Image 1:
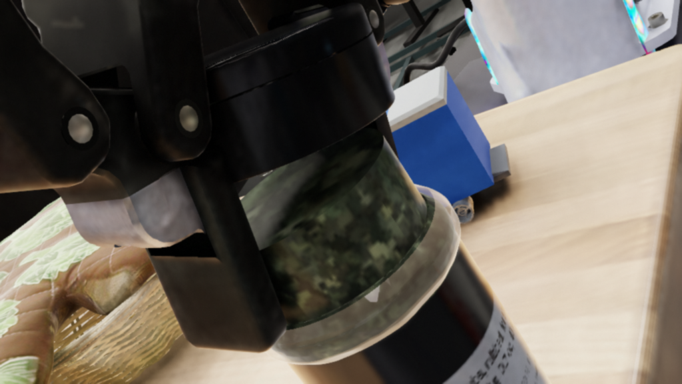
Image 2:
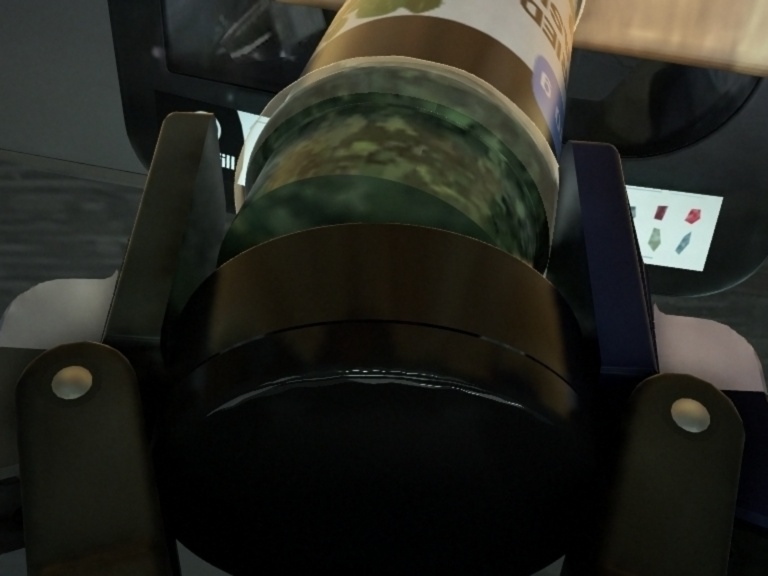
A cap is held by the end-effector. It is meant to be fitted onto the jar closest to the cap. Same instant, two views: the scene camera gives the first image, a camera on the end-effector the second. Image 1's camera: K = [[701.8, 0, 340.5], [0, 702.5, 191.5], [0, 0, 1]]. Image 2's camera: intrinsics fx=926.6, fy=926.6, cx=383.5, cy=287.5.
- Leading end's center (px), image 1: [278, 140]
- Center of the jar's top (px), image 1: [295, 189]
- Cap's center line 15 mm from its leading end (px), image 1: [249, 69]
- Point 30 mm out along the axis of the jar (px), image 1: [206, 64]
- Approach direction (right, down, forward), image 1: [0.53, 0.78, 0.34]
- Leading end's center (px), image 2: [378, 368]
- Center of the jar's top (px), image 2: [367, 309]
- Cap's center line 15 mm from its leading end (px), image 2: [375, 474]
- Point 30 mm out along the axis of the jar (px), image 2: [307, 489]
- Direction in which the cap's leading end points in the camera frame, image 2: [0.02, -0.74, 0.68]
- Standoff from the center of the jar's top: 9.8 mm
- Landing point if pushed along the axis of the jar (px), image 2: [393, 316]
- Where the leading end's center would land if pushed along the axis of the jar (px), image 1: [304, 178]

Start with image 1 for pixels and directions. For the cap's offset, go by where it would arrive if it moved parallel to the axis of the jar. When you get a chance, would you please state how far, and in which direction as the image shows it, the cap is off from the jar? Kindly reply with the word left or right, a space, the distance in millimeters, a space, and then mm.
right 2.8 mm

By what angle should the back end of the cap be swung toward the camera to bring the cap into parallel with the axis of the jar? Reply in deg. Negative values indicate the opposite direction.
3

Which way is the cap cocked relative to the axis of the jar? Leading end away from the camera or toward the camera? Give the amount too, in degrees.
Toward, 3°

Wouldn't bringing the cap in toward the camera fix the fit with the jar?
Yes

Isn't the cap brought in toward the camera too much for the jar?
No

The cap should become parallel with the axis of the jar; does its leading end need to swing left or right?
Right
